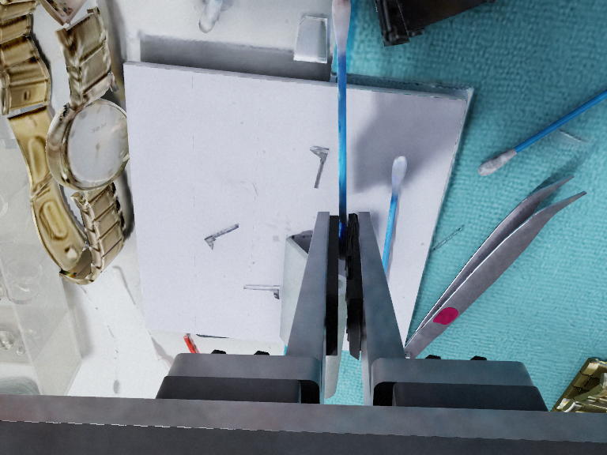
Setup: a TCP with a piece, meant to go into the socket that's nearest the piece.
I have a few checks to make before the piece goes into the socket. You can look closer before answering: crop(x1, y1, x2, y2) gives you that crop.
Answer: crop(280, 170, 420, 310)
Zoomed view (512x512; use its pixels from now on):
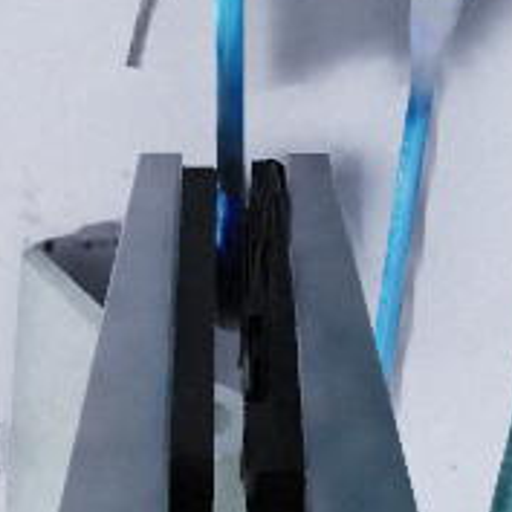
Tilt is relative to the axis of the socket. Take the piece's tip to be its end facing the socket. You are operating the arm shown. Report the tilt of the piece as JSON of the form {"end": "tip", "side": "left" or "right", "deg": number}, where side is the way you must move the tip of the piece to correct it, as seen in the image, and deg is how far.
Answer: {"end": "tip", "side": "left", "deg": 6.4}
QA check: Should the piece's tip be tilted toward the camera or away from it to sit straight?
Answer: The tip should be tilted 2.2° away from the camera.
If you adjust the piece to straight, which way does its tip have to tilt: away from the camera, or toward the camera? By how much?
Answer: Away from the camera, 2.2 degrees
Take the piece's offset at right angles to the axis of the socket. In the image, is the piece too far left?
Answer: No
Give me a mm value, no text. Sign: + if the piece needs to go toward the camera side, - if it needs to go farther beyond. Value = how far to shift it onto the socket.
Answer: -1.4
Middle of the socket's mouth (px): (199, 416)
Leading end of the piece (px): (232, 328)
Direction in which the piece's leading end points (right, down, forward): [0.04, 0.88, 0.47]
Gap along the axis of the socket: 11.4 mm
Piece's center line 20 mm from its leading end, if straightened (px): (257, 138)
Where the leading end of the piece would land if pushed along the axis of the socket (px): (219, 428)
